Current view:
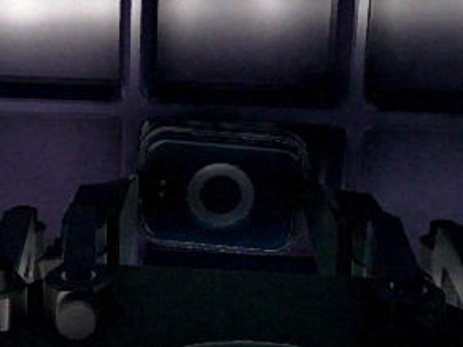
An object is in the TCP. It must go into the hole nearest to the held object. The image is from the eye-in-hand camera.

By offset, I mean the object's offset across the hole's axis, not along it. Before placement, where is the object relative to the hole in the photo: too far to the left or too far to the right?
It's too far to the left.

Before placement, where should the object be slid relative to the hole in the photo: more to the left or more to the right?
It should be slid more to the right.

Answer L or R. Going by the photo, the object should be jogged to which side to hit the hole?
R

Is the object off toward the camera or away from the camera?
toward the camera

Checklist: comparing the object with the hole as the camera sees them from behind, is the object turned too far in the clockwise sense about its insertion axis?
Yes

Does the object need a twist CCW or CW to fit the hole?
It needs a 3° twist CCW.
